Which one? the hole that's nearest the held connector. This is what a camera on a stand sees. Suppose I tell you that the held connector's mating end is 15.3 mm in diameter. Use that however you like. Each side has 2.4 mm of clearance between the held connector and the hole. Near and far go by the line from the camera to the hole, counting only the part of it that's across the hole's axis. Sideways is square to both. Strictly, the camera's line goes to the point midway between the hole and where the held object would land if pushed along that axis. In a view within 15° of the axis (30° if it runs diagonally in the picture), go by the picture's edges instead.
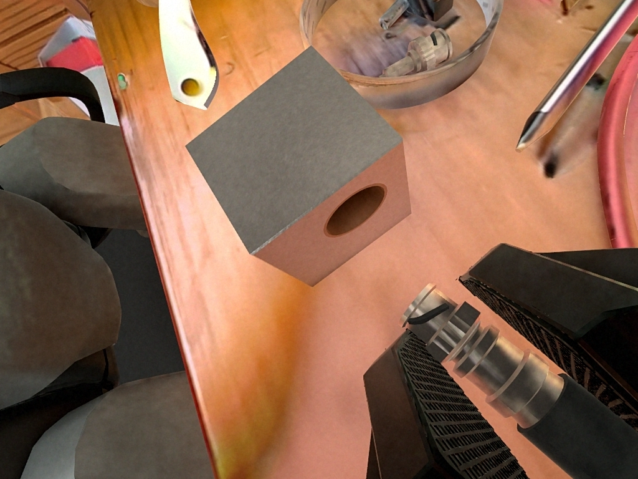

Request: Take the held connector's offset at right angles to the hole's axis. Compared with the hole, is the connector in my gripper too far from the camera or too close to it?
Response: It's too close to the camera.

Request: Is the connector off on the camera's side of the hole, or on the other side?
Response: the camera's side

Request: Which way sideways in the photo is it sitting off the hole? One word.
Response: left

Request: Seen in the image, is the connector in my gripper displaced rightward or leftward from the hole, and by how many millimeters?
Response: Leftward, 2.6 mm

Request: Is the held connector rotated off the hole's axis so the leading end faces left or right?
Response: Left

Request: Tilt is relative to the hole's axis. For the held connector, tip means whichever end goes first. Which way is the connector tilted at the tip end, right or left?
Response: Left

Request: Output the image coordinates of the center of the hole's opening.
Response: (355, 211)

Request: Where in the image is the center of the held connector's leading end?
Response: (415, 303)

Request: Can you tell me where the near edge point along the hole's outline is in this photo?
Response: (346, 199)

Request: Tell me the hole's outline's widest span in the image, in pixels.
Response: 71 px

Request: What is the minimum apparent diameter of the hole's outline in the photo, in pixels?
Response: 28 px

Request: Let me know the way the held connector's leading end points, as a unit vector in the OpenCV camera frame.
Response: [-0.72, -0.58, 0.40]

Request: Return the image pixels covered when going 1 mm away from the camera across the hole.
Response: 1.4

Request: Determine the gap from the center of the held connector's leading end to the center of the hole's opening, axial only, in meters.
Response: 0.0303 m

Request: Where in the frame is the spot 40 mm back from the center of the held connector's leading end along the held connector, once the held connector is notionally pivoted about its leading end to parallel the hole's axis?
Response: (547, 472)

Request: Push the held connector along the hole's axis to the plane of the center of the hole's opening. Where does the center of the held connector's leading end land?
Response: (343, 211)
